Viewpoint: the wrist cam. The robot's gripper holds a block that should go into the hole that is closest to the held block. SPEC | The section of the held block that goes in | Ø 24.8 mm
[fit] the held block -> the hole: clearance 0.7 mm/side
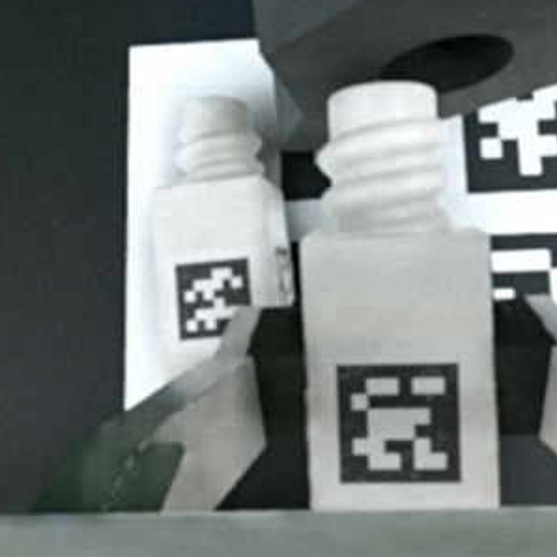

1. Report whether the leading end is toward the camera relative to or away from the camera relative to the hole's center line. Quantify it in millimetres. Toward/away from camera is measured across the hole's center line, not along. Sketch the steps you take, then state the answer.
Leading end at [380, 96], hole at [442, 70]
Gap along the axis ≈ 4.0 mm
Pushed straight in, it lands at [378, 76]
Its miss has a component of 7.8 px toward the camera
Scale that way ≈ 2.11 px/mm
Offset = 7.8 / 2.11 = 3.7 mm
Final answer: toward, 3.7 mm
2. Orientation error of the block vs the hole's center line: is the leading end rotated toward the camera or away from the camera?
toward
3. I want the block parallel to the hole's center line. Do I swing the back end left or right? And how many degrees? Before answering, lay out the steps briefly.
Leading end at [380, 96]
50 mm back along its center line: [391, 355]
If it were straight, that would be at [416, 364]
The difference has a component of 26.5 px left
At about 5.37 px/mm, that's 26.5 / 5.37 = 4.9 mm
Its back end leans asin(4.9 / 50) = 6° that way, so its leading end points right
Final answer: right, 6 degrees
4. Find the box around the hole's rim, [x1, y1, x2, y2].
[375, 34, 515, 97]
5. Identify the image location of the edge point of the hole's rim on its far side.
[441, 94]
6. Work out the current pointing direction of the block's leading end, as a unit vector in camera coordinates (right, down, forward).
[-0.05, -1.00, -0.03]
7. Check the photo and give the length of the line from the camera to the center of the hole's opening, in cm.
8.9 cm
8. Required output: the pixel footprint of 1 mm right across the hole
5.4
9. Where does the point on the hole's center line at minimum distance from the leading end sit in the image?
[445, 90]
